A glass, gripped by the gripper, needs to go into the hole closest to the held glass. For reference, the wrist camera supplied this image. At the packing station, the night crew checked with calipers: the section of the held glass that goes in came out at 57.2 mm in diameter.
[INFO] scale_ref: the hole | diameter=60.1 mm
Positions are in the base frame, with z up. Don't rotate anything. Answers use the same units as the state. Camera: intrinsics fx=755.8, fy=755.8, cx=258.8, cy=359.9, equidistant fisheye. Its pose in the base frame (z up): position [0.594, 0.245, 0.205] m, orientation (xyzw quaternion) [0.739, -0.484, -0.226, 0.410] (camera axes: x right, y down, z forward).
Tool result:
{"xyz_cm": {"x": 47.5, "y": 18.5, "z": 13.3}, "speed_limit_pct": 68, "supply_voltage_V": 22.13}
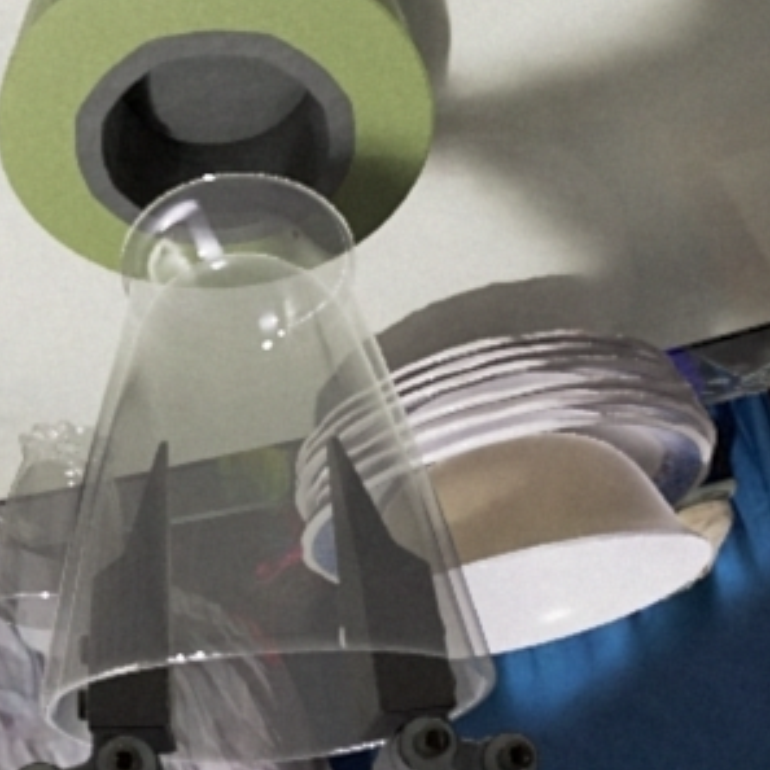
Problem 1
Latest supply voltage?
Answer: 22.13 V
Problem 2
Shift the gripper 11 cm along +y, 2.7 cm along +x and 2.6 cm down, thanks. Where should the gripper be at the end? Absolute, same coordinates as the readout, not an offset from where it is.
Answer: {"x": 50.2, "y": 29.5, "z": 10.7}
